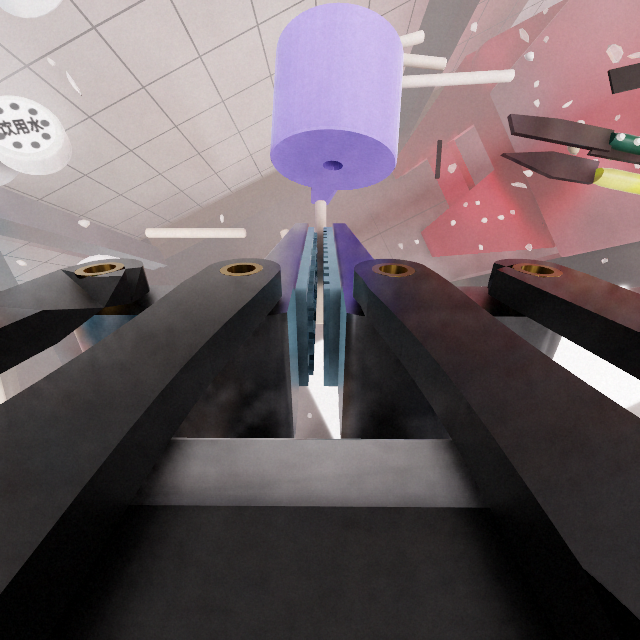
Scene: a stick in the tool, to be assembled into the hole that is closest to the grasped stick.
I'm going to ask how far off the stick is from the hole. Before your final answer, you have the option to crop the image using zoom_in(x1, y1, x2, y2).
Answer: zoom_in(230, 140, 390, 300)
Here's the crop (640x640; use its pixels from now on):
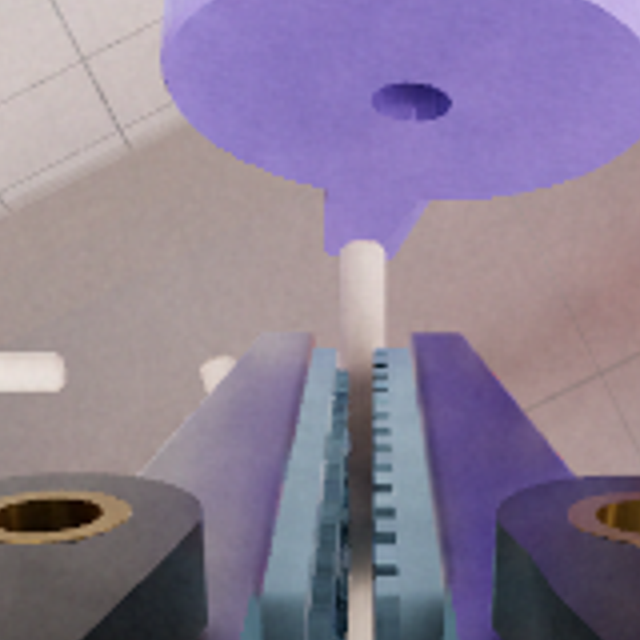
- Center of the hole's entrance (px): [411, 102]
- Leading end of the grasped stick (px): [362, 246]
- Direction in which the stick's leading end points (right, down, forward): [0.00, -1.00, 0.01]
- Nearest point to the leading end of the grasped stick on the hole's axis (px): [405, 204]
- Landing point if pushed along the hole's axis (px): [368, 153]
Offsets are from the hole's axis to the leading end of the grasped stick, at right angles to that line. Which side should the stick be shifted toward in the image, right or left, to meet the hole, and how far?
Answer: Right, 4 mm
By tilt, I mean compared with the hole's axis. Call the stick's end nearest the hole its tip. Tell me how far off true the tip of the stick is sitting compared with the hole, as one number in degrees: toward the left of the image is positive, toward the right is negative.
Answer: 3°
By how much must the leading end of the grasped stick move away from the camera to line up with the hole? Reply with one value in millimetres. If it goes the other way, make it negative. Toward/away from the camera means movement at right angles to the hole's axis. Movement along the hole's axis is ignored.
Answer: -10
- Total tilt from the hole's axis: 4 degrees
